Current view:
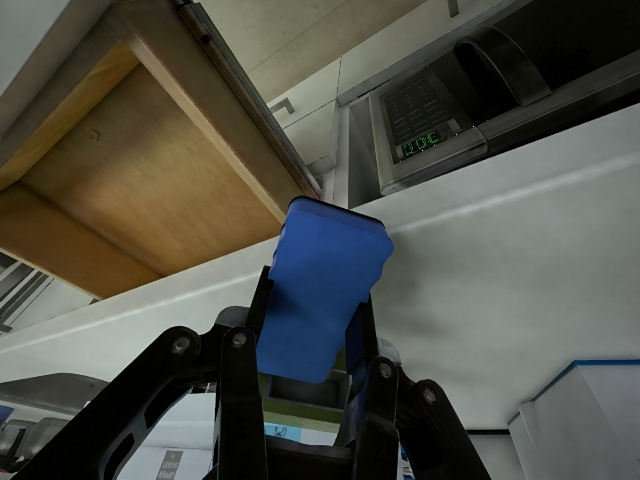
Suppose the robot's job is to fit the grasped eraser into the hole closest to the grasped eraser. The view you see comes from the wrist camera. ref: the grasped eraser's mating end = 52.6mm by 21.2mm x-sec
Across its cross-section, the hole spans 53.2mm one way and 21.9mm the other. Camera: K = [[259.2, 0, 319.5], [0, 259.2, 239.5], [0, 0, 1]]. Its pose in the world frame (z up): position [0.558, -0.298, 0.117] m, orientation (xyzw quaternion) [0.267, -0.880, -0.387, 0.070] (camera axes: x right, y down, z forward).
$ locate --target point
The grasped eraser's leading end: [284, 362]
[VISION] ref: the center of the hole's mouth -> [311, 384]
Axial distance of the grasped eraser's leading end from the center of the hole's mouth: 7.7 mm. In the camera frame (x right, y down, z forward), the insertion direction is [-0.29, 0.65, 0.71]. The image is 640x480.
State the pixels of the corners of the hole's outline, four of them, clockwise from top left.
[275, 359], [349, 374], [349, 410], [267, 396]
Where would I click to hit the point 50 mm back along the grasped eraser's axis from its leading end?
[308, 304]
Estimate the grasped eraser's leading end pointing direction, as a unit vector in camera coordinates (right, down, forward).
[-0.32, 0.85, 0.42]
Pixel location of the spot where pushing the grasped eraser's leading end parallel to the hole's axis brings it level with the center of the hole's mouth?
[282, 366]
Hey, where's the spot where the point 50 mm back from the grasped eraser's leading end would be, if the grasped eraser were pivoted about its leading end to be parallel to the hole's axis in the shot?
[303, 331]
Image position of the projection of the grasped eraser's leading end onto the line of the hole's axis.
[314, 381]
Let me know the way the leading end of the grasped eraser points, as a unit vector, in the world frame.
[-0.22, 0.91, 0.35]
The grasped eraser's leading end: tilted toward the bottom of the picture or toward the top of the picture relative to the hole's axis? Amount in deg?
Down, 20 degrees
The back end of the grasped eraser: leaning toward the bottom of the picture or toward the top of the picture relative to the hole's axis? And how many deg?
Up, 20 degrees
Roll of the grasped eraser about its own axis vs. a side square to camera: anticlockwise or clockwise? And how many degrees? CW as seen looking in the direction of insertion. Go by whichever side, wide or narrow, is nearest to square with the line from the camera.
Anticlockwise, 13 degrees
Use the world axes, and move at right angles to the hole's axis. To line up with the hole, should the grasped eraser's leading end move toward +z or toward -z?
+z
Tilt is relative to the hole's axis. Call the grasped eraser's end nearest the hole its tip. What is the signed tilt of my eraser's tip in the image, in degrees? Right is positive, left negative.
-3°
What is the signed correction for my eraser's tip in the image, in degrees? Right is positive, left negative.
3°
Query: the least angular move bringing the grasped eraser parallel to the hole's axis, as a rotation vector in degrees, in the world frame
[-20, -5, 1]
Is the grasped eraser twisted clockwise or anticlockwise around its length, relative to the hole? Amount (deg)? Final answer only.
Clockwise, 1 degree
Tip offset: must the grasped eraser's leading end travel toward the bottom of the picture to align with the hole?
Yes
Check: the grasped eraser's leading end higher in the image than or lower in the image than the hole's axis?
Higher
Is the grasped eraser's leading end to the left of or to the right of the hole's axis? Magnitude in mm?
Left, 20.3 mm
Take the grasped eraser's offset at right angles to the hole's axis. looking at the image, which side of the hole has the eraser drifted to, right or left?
left
